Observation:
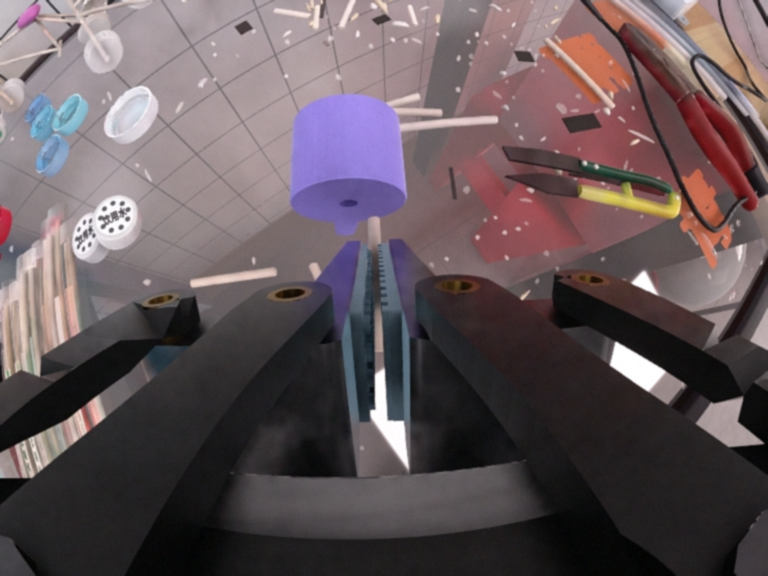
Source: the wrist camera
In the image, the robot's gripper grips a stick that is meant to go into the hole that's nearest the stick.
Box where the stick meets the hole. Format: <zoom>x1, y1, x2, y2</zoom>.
<zoom>320, 170, 470, 320</zoom>
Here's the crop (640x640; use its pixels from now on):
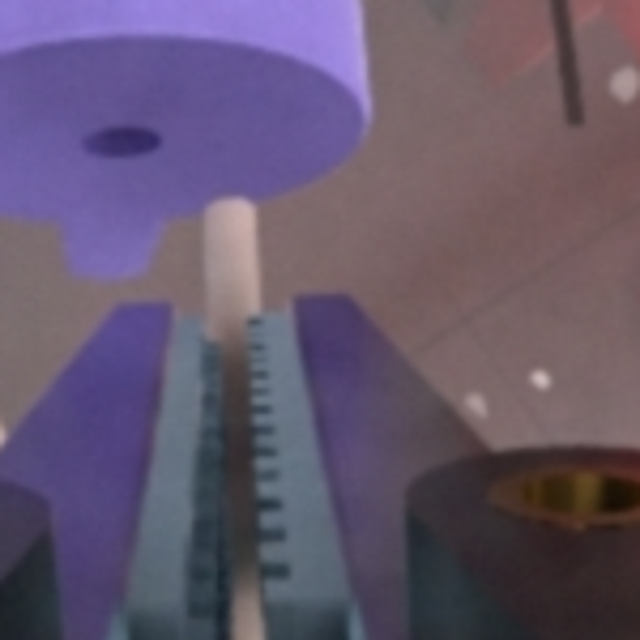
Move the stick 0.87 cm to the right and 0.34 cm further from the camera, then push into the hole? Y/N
No. That move goes the wrong way. Shift the stick 0.87 cm to the left and 0.34 cm further from the camera. Then guide it straight in.
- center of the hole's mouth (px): (121, 142)
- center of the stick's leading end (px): (229, 203)
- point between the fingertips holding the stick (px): (240, 462)
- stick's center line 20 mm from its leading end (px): (240, 441)
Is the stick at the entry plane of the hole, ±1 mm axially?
no
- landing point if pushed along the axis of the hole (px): (224, 122)
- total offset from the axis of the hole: 0.94 cm
